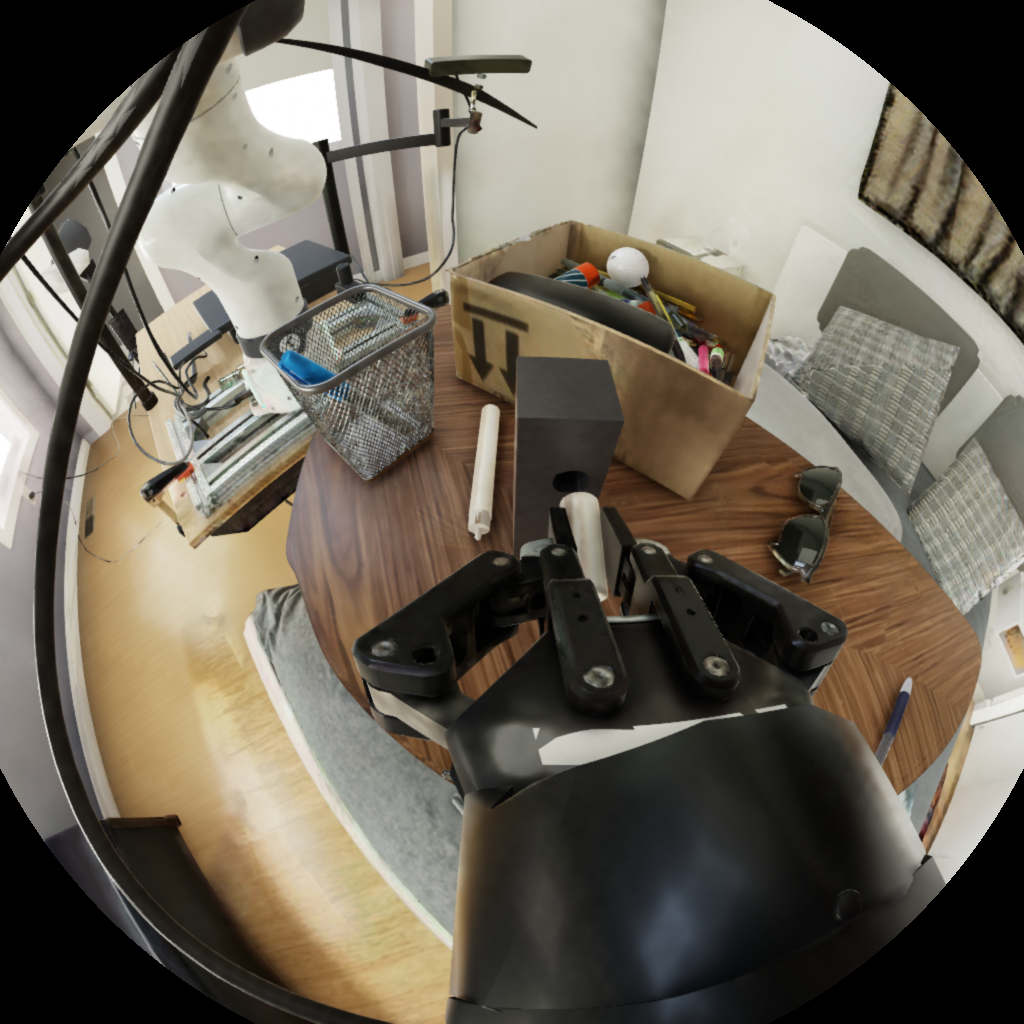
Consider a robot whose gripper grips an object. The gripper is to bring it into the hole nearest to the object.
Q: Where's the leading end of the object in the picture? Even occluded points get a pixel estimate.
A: (578, 501)

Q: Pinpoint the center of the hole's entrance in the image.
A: (571, 482)

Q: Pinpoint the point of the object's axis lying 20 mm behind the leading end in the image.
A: (581, 541)

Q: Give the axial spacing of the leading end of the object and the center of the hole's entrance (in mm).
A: 13.8

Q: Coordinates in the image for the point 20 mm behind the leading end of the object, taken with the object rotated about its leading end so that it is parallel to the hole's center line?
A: (582, 540)

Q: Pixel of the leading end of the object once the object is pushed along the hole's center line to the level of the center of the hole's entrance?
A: (575, 476)

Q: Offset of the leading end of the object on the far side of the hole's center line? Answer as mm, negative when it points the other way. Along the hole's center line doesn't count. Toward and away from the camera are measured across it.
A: -4.1

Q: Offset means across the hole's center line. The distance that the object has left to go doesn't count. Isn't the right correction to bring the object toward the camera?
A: No

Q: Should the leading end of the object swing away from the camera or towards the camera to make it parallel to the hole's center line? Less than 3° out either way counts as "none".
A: none

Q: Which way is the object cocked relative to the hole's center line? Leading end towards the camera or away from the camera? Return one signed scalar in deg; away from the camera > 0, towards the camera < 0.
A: -1.1
